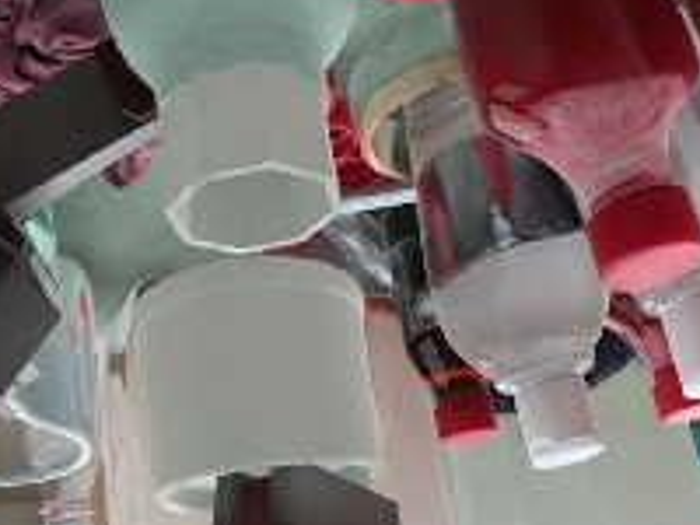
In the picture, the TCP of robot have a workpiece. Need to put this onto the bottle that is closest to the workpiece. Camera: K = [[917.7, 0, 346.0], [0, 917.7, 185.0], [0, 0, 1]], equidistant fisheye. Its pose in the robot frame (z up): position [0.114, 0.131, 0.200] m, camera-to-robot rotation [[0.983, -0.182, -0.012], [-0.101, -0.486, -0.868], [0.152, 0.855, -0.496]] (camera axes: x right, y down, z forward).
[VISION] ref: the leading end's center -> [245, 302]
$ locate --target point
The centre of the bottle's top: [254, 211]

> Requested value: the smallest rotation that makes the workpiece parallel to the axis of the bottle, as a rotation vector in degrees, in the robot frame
[0, 0, 0]
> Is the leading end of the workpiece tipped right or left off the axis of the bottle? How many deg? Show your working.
Leading end at [245, 302]
20 mm back along its center line: [263, 445]
If it were straight, that would be at [263, 445]
The difference has a component of 0.6 px right
At about 7.9 px/mm, that's 0.6 / 7.9 = 0.1 mm
Its tail end leans asin(0.1 / 20) = 0° that way
Final answer: 0 degrees
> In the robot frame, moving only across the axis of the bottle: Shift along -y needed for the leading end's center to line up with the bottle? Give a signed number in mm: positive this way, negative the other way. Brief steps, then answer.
Move right ≈ 2.7 mm, along [0.99, -0.14, 0.00]
Move to the far side ≈ 0.1 mm, along [-0.14, -0.99, 0.00]
y: 2.7 × -0.14 + 0.1 × -0.99 = -0.5 mm
Final answer: +0.5
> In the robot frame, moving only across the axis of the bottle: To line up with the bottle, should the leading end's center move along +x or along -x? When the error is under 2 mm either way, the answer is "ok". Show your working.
Move right ≈ 2.7 mm, along [0.99, -0.14, 0.00]
Move to the far side ≈ 0.1 mm, along [-0.14, -0.99, 0.00]
x: 2.7 × 0.99 + 0.1 × -0.14 = 2.7 mm
Final answer: +x
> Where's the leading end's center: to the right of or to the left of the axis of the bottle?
Left
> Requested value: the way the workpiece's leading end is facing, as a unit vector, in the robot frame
[0.00, 0.00, -1.00]
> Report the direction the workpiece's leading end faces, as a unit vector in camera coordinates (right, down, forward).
[-0.16, -0.85, 0.50]
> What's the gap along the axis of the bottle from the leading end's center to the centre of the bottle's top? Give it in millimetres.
13.7 mm
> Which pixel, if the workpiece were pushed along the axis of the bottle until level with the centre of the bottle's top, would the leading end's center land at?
[235, 213]
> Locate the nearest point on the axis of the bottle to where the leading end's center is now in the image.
[265, 300]
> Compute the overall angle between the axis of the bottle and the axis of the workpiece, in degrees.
0
